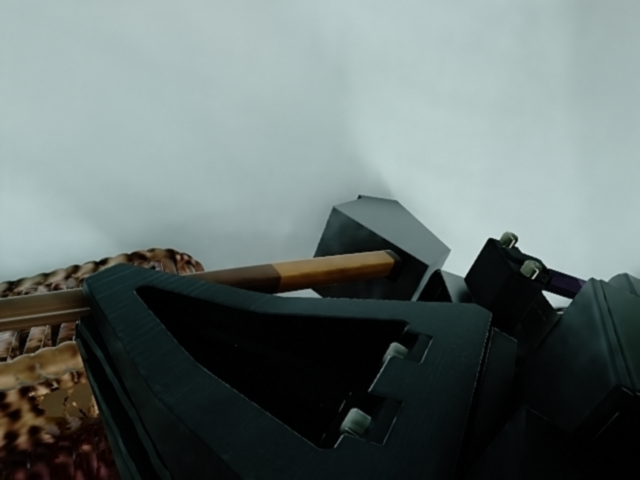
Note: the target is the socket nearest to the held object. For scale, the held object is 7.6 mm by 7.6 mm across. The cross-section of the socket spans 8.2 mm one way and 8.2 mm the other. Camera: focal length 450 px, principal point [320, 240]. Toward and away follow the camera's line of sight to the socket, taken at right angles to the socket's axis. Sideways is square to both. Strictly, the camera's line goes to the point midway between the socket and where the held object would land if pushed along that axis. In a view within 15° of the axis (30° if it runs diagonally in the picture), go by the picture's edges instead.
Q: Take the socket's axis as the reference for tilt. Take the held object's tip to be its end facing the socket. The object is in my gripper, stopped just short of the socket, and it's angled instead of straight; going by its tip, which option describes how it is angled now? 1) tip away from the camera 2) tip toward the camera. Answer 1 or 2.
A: 2
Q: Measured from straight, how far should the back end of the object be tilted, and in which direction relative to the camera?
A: 7.6°, toward the camera
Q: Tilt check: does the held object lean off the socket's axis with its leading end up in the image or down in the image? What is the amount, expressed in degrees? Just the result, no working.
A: 13.8° down
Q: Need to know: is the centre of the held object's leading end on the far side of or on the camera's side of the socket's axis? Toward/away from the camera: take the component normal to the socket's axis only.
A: camera's side
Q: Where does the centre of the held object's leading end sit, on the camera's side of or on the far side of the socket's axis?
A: camera's side
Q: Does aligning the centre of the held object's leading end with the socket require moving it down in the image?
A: yes
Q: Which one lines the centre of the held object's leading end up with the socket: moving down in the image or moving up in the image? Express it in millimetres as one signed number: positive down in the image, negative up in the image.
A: 2.0
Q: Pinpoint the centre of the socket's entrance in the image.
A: [390, 270]
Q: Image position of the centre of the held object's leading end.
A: [393, 262]
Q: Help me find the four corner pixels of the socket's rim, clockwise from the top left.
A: [386, 255], [404, 267], [395, 284], [378, 273]
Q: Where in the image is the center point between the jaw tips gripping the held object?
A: [101, 301]
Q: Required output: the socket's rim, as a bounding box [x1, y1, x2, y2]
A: [378, 255, 404, 284]
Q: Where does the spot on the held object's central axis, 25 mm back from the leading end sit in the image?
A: [346, 268]
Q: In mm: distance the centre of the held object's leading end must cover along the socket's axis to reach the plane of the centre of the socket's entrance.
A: 1.4 mm
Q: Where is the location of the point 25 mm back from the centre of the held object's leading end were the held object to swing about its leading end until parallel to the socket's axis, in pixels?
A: [361, 280]
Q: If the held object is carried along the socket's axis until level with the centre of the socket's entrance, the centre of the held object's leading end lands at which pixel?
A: [395, 261]
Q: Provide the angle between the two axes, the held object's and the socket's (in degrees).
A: 15.7
